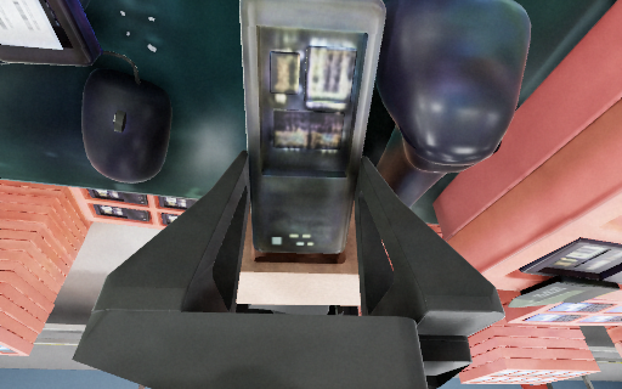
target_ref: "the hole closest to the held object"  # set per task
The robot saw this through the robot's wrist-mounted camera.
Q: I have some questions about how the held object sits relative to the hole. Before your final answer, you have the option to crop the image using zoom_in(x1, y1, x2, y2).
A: zoom_in(90, 0, 440, 350)
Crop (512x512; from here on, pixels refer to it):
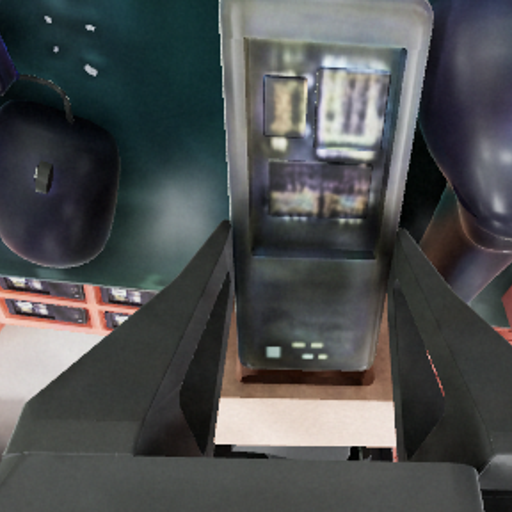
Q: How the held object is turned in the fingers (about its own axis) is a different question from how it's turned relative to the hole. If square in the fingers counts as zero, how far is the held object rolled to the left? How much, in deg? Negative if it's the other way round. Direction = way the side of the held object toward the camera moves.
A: -1
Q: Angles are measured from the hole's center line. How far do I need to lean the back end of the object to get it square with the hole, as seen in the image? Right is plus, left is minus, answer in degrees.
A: 3°
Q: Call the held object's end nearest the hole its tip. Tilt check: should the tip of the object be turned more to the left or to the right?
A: left
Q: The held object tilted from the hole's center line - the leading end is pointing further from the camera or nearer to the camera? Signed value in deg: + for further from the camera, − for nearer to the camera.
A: -17
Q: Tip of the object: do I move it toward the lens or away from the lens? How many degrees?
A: Away from the lens, 17°
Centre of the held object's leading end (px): [306, 360]
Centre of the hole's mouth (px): [305, 365]
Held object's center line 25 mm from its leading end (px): [309, 304]
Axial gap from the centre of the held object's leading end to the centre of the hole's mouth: 3.4 mm
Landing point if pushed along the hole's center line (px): [305, 365]
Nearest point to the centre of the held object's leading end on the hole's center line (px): [306, 360]
